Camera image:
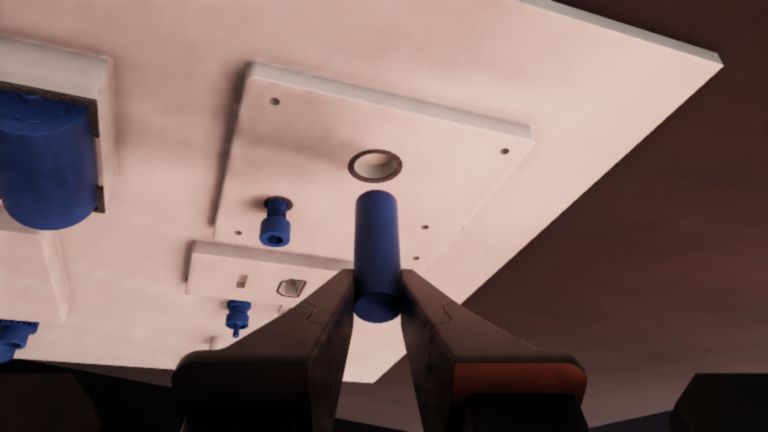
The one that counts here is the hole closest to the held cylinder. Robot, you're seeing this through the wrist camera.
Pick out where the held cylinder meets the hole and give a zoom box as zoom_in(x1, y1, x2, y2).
zoom_in(300, 90, 590, 380)
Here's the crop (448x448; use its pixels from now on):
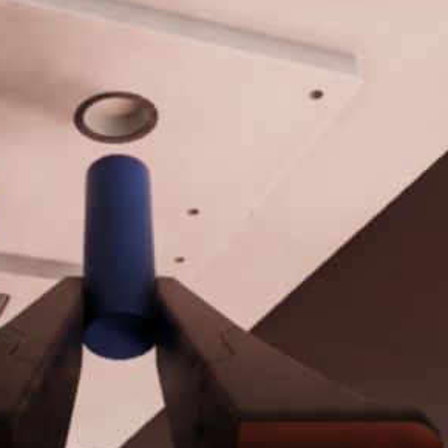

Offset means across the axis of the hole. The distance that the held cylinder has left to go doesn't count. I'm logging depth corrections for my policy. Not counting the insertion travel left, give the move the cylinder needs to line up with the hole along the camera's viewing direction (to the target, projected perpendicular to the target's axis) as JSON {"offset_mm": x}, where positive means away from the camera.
{"offset_mm": 2.3}

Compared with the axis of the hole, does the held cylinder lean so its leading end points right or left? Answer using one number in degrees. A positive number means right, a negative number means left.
1.2

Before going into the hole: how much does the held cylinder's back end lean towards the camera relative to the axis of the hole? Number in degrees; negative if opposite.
13.5

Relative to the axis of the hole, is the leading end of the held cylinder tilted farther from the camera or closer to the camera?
farther

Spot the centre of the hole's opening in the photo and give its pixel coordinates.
(116, 118)

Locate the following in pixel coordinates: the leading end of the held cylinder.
(118, 177)

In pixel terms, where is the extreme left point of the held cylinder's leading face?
(85, 177)

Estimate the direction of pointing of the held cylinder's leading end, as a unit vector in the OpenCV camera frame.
[-0.01, -0.69, 0.72]

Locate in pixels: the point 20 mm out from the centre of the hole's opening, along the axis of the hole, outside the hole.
(118, 182)

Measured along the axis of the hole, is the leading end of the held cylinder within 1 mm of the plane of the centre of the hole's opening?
no

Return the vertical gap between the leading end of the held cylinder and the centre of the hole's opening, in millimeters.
19.9 mm

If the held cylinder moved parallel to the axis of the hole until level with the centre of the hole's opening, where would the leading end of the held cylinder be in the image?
(115, 113)

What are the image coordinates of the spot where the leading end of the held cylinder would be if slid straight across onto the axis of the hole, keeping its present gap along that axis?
(118, 182)

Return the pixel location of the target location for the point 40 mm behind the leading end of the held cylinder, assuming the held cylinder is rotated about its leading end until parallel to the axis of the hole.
(123, 326)

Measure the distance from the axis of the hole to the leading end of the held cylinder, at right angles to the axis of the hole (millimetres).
2.3 mm
